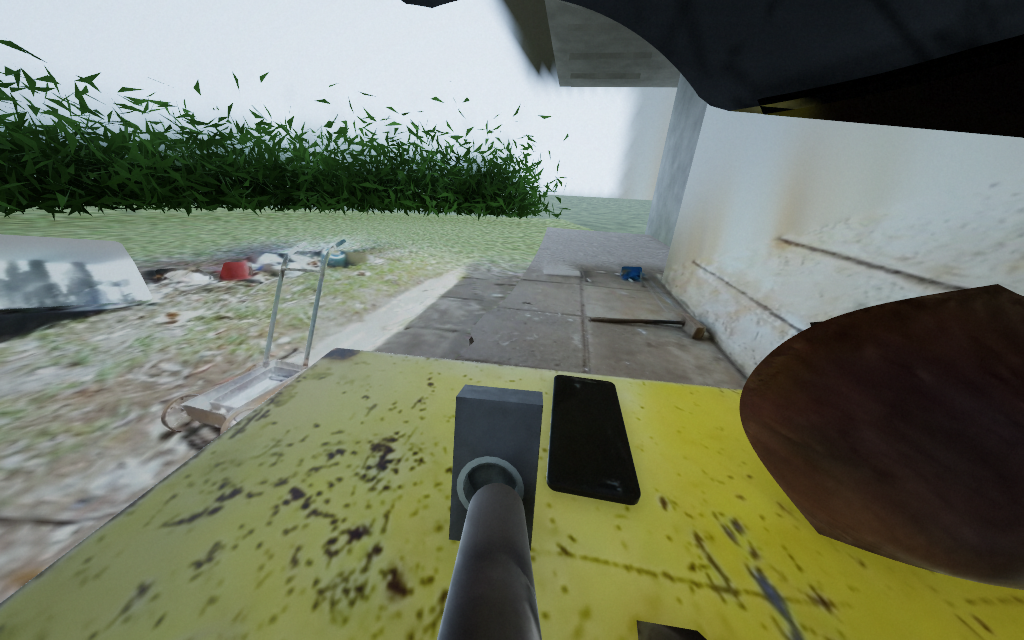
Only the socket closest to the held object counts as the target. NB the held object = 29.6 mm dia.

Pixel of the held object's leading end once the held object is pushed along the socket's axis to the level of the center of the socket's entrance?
(497, 502)
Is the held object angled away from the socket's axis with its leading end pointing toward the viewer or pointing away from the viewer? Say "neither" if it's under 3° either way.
away
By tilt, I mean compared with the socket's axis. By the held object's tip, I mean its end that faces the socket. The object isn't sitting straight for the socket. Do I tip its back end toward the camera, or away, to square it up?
Away
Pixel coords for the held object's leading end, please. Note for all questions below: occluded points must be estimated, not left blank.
(496, 512)
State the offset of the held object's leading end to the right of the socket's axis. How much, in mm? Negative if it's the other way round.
5.9
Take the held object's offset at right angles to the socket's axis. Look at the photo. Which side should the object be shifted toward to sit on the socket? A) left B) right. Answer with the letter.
A
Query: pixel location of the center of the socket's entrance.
(490, 488)
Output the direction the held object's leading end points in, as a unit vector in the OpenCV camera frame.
[-0.03, 0.13, 0.99]
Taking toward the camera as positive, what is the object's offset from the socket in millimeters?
-7.0 mm
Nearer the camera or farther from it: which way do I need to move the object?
Nearer the camera.
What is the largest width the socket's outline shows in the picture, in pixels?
55 px
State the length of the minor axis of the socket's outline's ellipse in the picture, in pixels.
50 px
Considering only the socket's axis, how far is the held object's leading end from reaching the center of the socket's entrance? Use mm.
7.7 mm
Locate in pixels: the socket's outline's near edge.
(495, 463)
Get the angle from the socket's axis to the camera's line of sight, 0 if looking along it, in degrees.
36°
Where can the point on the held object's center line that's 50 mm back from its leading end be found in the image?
(492, 580)
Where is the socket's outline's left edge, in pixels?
(463, 482)
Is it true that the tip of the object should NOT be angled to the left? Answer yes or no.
yes
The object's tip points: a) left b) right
a
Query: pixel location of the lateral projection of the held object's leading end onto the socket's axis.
(487, 498)
